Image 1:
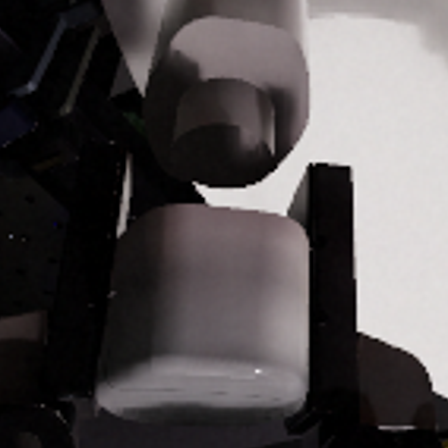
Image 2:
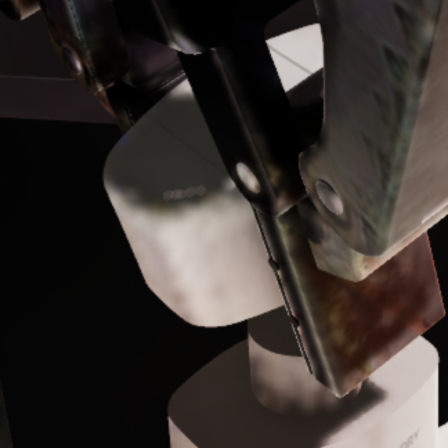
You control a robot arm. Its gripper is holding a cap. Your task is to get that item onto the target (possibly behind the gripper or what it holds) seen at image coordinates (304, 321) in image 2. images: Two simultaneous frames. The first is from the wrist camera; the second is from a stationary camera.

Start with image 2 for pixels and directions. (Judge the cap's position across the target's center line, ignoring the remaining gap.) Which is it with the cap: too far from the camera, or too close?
Too close to the camera, 0.8 mm.
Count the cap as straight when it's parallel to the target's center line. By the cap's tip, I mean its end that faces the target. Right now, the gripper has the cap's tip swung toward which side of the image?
Right
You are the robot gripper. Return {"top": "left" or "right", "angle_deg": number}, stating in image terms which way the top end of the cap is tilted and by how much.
{"top": "left", "angle_deg": 11}
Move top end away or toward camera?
away
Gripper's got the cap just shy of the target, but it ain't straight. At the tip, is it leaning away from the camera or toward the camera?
Away
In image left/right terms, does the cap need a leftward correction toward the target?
No
